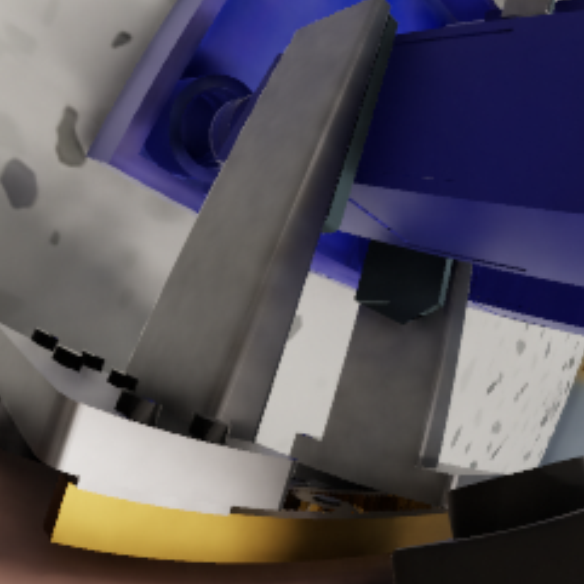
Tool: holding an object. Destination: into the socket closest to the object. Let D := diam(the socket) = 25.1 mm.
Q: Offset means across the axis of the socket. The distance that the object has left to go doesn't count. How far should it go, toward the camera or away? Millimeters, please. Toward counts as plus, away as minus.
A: +2.5 mm

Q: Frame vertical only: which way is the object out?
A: Toward the bottom
